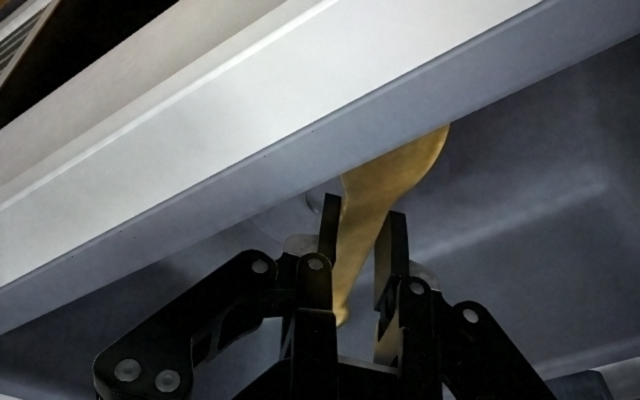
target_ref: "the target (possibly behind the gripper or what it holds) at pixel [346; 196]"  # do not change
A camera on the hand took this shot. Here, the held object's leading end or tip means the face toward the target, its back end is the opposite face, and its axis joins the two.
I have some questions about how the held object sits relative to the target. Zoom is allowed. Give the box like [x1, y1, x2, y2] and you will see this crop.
[130, 0, 480, 350]
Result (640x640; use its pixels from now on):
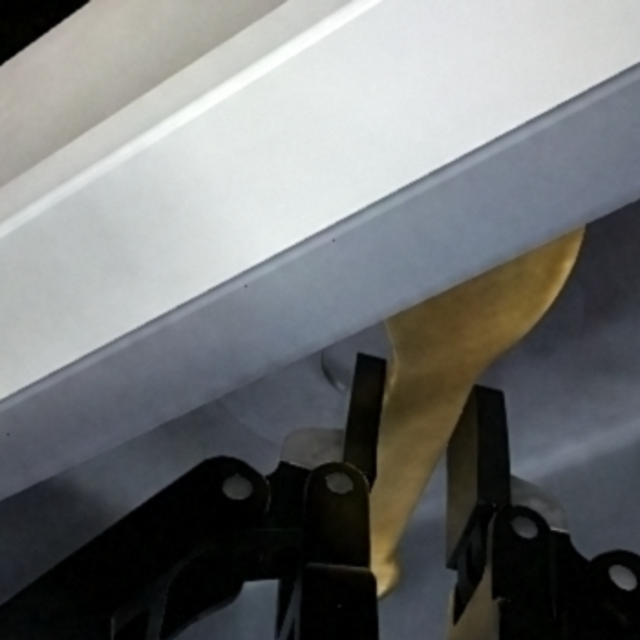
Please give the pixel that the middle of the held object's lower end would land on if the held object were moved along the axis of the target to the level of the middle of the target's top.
(397, 370)
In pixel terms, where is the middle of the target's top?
(395, 359)
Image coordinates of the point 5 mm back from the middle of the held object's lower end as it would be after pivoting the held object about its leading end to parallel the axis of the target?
(406, 425)
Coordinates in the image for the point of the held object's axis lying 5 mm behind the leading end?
(407, 424)
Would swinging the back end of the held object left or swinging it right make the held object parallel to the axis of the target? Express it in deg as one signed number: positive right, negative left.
-5
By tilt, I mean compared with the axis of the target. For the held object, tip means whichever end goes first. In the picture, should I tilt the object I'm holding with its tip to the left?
No
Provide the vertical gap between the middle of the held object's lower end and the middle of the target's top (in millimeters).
12.6 mm
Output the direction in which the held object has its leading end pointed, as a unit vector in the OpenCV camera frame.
[-0.16, -0.70, 0.70]
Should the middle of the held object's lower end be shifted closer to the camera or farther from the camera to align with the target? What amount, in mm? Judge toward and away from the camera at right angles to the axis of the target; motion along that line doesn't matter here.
closer, 4.5 mm
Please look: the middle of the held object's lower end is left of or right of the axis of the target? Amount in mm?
0.0 mm
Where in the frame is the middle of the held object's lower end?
(403, 409)
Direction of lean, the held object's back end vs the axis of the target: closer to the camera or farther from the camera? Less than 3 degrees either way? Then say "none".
none
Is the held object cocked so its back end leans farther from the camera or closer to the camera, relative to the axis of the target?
closer
